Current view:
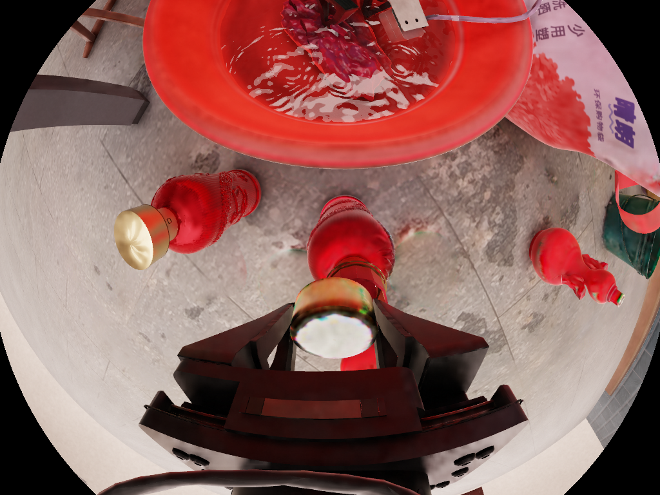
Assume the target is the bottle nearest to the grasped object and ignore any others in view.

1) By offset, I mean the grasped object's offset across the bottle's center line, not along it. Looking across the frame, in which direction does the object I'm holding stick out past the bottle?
To the left.
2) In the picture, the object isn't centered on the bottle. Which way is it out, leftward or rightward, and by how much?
Leftward, 14.3 mm
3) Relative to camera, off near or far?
Near
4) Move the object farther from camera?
Yes
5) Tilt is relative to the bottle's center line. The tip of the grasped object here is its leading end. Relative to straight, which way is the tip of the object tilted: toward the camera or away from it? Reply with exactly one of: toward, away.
toward
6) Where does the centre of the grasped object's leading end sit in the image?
(334, 306)
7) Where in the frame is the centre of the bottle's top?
(357, 305)
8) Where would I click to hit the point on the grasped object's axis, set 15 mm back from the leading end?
(334, 325)
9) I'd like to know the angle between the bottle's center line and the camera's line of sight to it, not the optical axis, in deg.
36
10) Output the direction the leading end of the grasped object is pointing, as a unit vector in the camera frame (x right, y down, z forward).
[0.00, -0.52, 0.85]
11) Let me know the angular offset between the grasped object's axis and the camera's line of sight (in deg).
46
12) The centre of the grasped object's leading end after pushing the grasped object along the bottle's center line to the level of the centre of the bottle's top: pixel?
(334, 296)
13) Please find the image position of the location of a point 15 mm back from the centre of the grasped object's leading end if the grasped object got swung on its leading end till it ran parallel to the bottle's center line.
(333, 322)
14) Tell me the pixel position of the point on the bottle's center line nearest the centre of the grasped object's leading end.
(358, 315)
